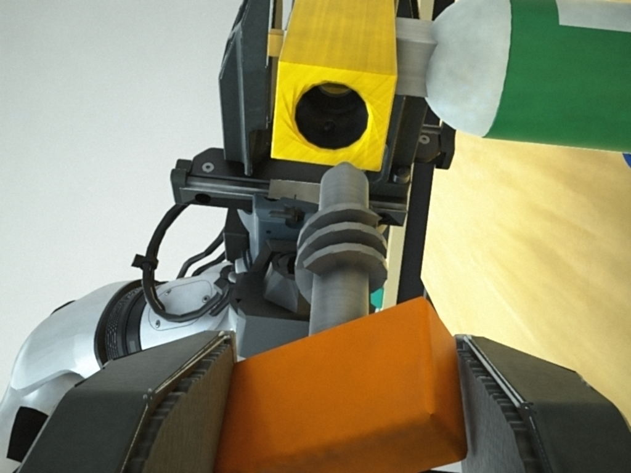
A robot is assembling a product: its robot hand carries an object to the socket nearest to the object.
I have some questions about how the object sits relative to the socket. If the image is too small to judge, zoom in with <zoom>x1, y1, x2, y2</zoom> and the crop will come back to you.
<zoom>220, 60, 570, 410</zoom>
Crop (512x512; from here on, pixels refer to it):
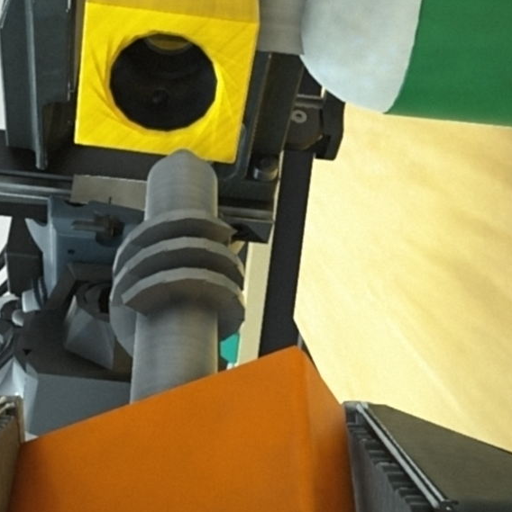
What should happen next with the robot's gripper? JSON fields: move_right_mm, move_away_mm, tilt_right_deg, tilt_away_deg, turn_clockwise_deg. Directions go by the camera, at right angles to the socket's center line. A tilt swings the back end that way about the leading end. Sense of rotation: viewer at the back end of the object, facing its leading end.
{"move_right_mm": -2.9, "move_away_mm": 1.8, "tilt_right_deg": 0, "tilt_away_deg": -4, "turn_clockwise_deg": 0}
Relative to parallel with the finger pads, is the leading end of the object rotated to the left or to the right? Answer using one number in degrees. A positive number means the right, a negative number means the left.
0
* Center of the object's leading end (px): (183, 157)
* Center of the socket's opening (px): (162, 85)
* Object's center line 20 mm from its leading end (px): (178, 287)
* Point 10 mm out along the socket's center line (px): (158, 127)
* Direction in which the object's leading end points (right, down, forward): [0.05, -0.66, 0.75]
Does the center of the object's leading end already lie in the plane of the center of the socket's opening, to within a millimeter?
No
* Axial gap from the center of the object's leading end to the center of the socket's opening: 18.9 mm
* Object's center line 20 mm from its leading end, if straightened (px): (177, 274)
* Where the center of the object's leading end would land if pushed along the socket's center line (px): (187, 73)
